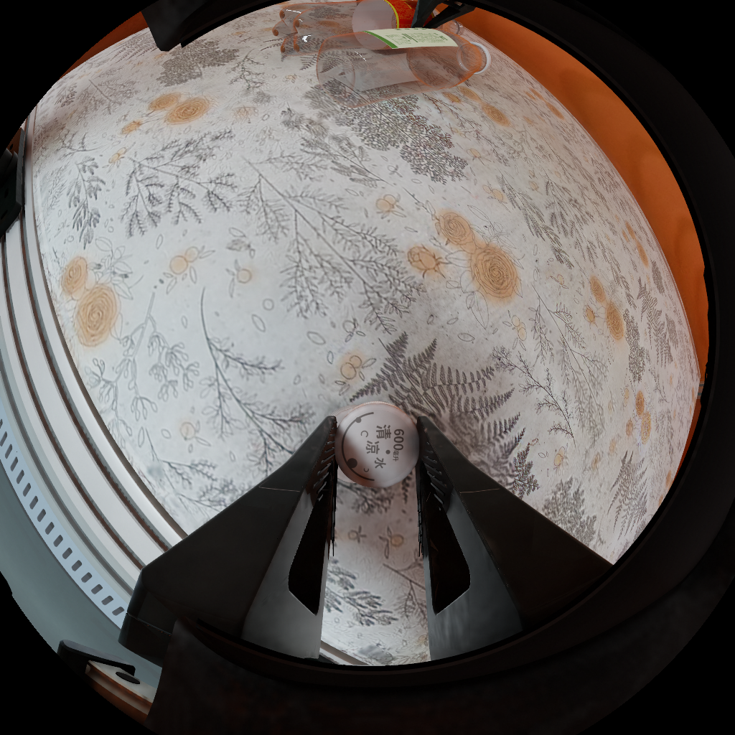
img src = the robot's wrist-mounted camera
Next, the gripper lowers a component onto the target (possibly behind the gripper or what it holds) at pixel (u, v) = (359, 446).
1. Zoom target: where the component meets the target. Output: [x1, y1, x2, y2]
[290, 340, 490, 540]
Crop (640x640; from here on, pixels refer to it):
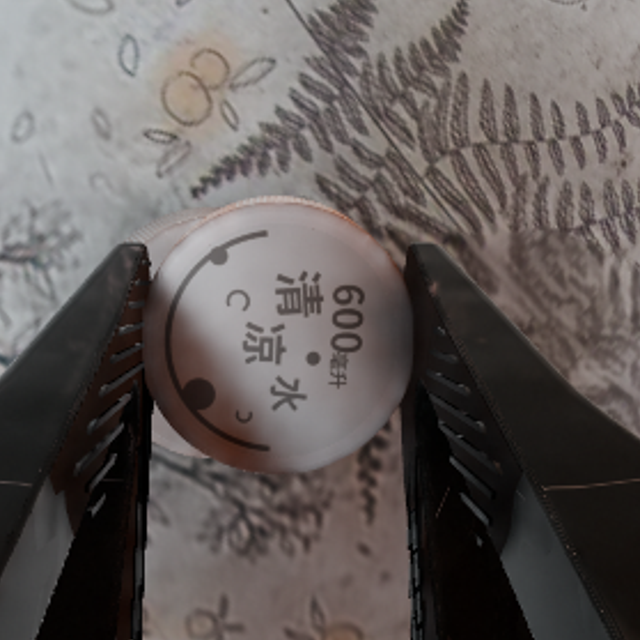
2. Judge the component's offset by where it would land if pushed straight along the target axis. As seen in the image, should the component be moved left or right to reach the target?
Right
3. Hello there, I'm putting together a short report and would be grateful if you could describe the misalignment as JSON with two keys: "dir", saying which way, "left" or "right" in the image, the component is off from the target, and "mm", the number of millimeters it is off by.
{"dir": "left", "mm": 1}
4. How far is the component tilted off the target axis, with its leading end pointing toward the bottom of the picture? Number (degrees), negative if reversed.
2
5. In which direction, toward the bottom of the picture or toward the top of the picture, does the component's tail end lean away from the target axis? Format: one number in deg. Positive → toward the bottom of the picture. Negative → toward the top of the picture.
-2
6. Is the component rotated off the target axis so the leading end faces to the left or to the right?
right
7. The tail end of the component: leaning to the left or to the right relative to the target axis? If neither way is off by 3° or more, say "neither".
left
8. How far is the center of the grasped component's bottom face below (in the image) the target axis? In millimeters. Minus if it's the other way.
-9
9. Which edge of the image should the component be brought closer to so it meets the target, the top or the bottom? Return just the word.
bottom
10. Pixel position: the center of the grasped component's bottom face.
[275, 321]
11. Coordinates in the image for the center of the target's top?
[223, 341]
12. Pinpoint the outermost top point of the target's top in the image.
[223, 215]
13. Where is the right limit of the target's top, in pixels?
[343, 335]
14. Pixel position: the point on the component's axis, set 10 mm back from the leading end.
[277, 334]
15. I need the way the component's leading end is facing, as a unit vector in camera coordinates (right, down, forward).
[0.01, 0.11, 0.99]
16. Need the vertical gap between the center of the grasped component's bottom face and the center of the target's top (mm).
34
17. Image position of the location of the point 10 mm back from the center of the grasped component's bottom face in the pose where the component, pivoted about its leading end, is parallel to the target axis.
[300, 337]
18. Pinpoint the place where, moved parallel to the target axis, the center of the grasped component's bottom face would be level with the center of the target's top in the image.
[216, 284]
